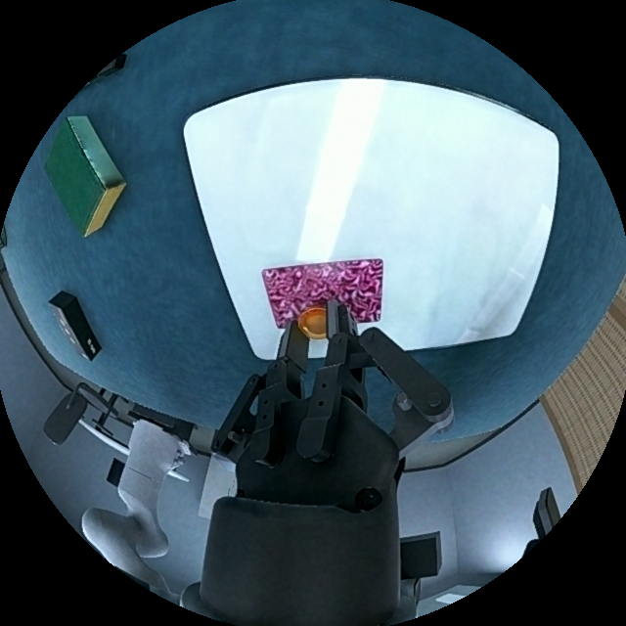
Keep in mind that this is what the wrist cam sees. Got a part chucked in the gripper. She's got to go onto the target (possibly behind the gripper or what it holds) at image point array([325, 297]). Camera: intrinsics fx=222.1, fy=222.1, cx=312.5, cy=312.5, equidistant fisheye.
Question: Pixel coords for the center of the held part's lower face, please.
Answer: (318, 321)

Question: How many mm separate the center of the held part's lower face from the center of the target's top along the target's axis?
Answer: 11 mm

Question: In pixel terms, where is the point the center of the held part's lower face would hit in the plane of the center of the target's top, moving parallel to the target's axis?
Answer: (318, 312)

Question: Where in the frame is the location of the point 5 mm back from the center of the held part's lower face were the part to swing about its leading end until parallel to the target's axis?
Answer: (318, 325)

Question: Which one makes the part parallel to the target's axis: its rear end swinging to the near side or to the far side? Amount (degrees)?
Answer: 1° to the near side

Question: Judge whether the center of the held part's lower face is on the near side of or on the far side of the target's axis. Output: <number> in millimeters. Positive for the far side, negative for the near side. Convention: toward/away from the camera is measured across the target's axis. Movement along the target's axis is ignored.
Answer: 14
